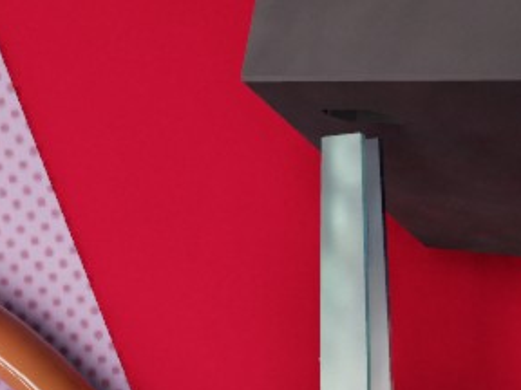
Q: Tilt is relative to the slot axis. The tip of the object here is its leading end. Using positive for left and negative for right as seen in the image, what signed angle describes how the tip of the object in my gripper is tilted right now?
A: 14°

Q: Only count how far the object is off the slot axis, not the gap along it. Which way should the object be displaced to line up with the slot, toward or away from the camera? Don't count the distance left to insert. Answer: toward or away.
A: away

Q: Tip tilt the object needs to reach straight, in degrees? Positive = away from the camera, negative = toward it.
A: +7°

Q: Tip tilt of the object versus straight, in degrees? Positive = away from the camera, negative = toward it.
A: -7°
